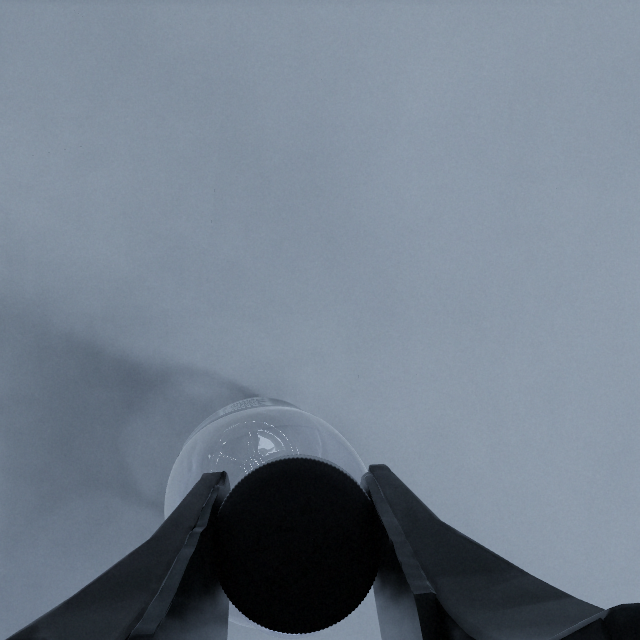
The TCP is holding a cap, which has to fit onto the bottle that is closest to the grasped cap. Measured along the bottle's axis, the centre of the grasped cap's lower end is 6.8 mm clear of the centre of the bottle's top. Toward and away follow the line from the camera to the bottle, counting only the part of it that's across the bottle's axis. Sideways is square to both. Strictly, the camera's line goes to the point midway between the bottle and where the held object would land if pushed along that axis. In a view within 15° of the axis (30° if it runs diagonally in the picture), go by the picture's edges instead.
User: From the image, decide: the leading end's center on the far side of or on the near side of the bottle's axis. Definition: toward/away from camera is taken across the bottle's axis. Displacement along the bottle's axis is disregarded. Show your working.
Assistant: Leading end at [298, 534], bottle at [295, 573]
Gap along the axis ≈ 6.8 mm
Pushed straight on, it lands at [294, 526]
Its miss has a component of 43.4 px to the near side
Scale that way ≈ 5.0 px/mm
Offset = 43.4 / 5.0 = 8.7 mm
Answer: near side
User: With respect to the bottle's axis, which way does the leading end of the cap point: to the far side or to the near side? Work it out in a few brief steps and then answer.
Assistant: Leading end at [298, 534]
10 mm back along its center line: [297, 541]
If it were straight, that would be at [304, 547]
The difference has a component of 8.4 px to the near side
At about 5.66 px/mm, that's 8.4 / 5.66 = 1.5 mm
Its tail end leans asin(1.5 / 10) = 9° that way, so its leading end points to the far side
Answer: far side
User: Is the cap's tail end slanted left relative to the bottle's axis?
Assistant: yes
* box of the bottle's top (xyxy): [233, 511, 356, 637]
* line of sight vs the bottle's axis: 17°
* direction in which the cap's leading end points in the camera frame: [-0.02, 0.17, 0.99]
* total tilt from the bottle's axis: 10°
